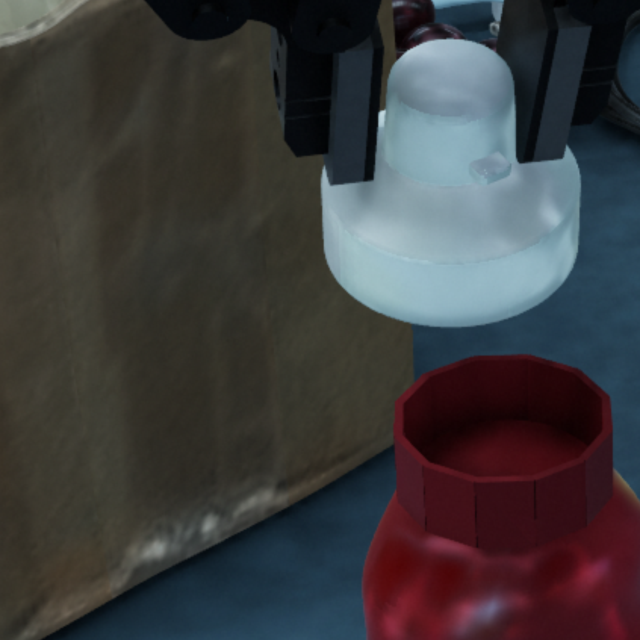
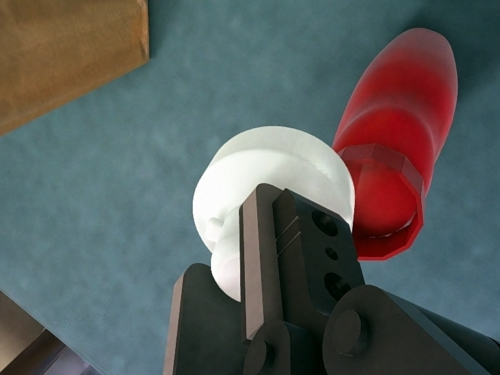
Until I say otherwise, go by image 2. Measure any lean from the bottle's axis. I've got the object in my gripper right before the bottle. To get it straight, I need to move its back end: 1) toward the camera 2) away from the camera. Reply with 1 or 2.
1
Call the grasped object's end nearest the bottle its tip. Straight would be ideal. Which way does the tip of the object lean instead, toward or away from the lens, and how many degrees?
Toward the lens, 2°
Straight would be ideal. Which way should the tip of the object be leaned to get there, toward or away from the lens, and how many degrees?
Away from the lens, 2°
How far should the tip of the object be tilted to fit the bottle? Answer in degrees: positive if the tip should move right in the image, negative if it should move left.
+8°
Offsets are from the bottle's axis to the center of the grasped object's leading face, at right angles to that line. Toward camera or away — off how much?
4.3 mm toward the camera.
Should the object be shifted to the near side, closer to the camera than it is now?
No
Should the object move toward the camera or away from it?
away
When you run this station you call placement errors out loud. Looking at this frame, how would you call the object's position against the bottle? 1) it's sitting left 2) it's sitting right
1
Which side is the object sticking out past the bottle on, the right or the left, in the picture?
left
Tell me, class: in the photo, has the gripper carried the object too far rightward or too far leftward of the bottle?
It has carried it too far leftward.
